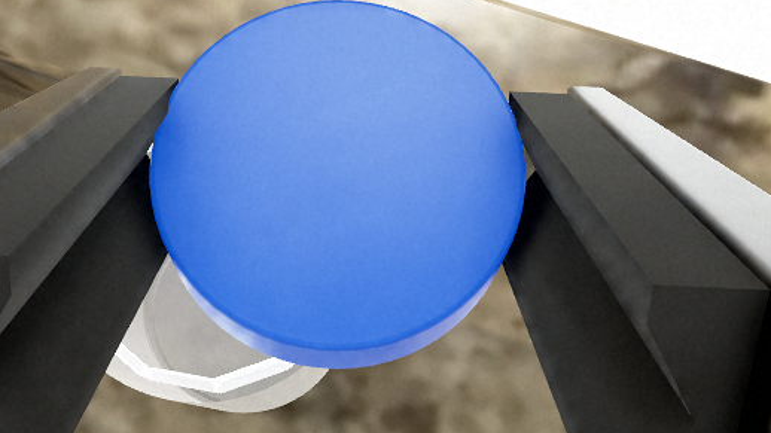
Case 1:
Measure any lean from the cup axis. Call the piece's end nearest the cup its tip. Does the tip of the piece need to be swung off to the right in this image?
Yes.
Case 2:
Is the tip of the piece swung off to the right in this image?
No.
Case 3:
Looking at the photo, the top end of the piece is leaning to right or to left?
right
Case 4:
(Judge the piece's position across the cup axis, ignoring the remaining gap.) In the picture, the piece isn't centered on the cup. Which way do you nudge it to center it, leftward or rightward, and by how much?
Leftward, 19 mm
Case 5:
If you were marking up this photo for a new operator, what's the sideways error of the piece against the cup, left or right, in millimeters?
Right, 19 mm
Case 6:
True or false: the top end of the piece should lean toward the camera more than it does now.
True
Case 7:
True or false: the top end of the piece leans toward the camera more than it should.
False
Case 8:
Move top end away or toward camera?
toward
